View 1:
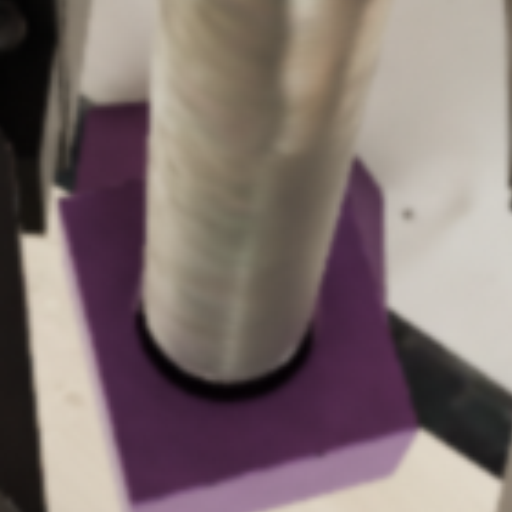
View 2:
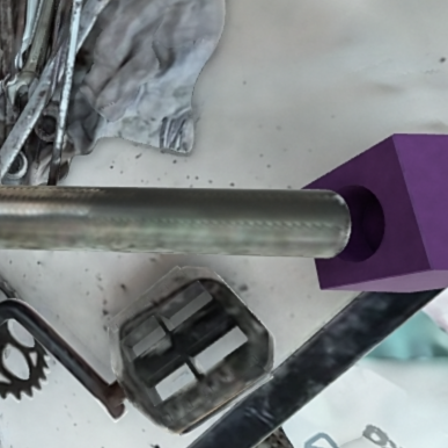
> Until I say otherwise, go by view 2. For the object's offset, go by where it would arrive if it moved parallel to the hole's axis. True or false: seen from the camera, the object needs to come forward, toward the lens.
False
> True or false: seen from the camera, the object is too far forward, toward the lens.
True
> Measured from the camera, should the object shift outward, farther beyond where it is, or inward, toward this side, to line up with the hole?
Outward
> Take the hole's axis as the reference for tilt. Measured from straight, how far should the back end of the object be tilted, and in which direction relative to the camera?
2°, toward the camera
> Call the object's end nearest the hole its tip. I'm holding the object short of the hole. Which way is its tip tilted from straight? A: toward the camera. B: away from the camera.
A
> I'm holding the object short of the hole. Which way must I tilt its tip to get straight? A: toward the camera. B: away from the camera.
B
